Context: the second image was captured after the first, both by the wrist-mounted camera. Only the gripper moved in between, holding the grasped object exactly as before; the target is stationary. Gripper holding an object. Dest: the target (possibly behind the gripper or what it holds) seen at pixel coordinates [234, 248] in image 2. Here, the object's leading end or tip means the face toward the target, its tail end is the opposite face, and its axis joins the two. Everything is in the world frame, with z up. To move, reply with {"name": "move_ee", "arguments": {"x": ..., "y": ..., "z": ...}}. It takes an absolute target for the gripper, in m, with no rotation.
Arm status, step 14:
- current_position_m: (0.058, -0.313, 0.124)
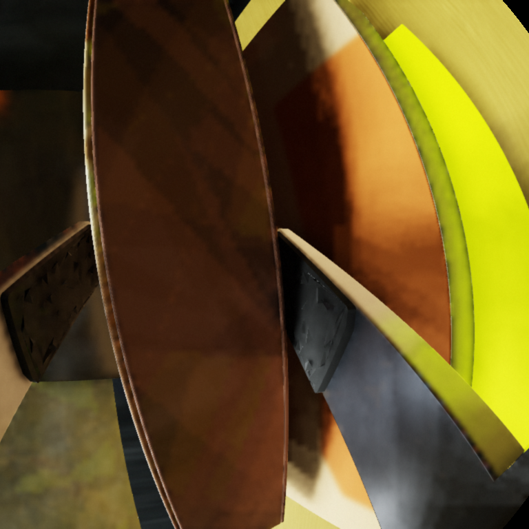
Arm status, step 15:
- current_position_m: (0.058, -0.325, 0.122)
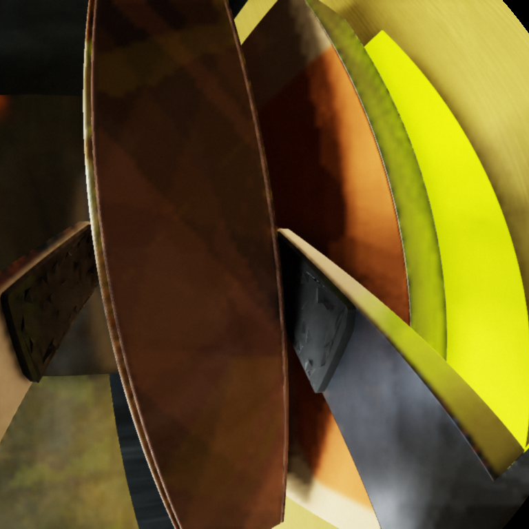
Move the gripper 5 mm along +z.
{"name": "move_ee", "arguments": {"x": 0.058, "y": -0.325, "z": 0.127}}
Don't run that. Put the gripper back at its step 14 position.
{"name": "move_ee", "arguments": {"x": 0.058, "y": -0.313, "z": 0.124}}
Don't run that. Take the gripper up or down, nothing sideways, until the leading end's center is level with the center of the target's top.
{"name": "move_ee", "arguments": {"x": 0.058, "y": -0.325, "z": 0.092}}
